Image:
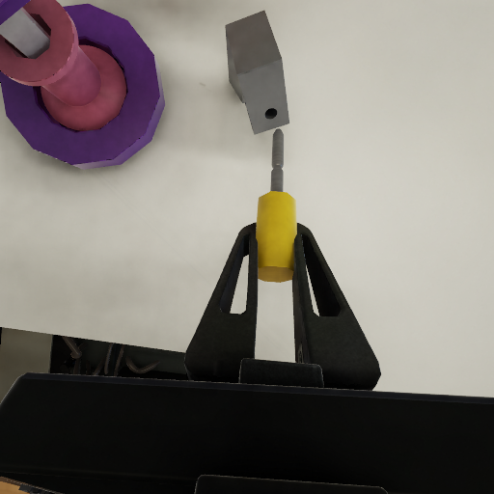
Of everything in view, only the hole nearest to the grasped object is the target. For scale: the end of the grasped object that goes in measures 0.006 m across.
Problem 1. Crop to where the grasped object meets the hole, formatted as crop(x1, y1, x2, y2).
crop(230, 80, 330, 180)
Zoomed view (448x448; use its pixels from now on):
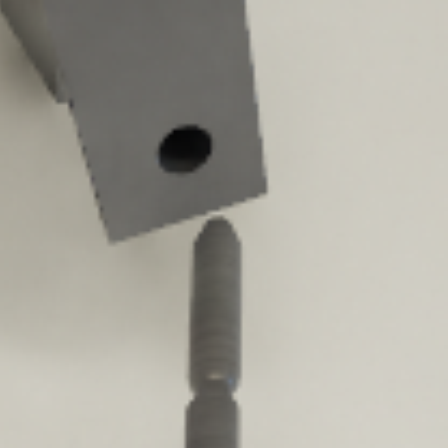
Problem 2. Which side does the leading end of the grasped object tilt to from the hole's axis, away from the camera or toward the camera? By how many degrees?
Away, 7 degrees
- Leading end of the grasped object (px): (217, 226)
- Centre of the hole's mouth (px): (184, 150)
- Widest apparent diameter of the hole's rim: 59 px
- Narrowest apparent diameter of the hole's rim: 45 px
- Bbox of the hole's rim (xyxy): [157, 125, 212, 174]
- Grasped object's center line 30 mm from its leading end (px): (212, 417)
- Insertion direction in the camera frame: [-0.17, -0.90, 0.41]
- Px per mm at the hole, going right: 8.4
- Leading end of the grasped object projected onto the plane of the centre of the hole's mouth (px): (198, 159)
